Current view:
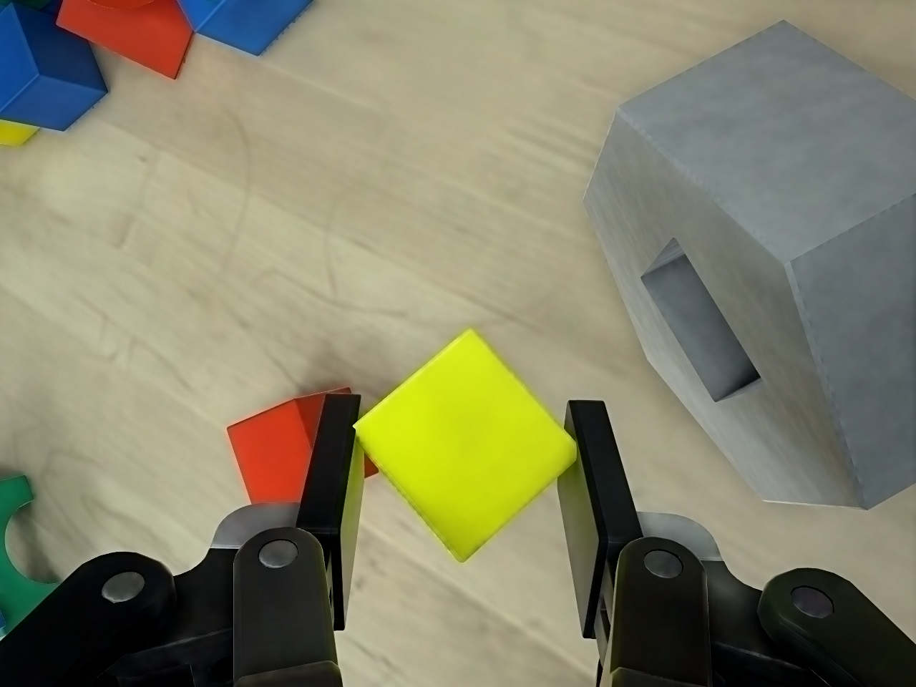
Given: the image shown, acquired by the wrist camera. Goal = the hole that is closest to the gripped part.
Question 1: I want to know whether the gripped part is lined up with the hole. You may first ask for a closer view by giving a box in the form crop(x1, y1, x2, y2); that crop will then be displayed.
crop(360, 0, 890, 530)
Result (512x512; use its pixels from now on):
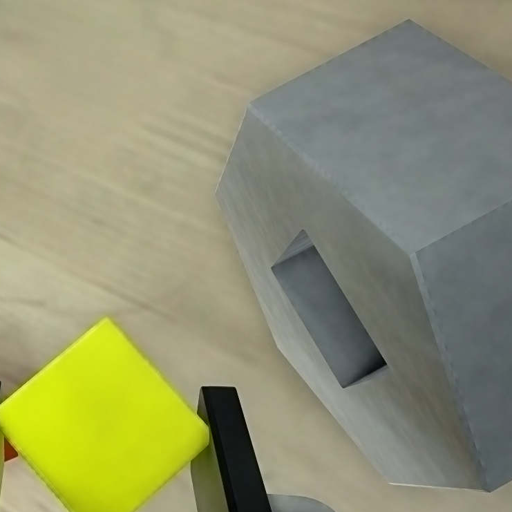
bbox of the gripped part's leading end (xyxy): [101, 313, 218, 451]
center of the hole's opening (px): [324, 314]
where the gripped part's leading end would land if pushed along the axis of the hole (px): [313, 301]
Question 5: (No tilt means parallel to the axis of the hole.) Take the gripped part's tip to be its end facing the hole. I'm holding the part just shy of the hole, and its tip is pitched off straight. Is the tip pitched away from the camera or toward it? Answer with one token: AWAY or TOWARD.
AWAY
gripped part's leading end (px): [153, 388]
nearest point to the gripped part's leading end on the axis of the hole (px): [162, 402]
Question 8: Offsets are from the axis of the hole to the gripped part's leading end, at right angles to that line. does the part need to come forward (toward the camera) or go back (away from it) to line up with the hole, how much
forward, 1.7 mm
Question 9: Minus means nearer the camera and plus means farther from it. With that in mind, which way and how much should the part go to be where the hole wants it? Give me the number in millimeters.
-1.7 mm
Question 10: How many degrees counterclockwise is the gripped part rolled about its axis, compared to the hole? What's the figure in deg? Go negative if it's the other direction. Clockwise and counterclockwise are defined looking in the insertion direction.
2
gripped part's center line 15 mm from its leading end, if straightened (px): [87, 423]
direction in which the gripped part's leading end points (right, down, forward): [0.75, -0.63, 0.19]
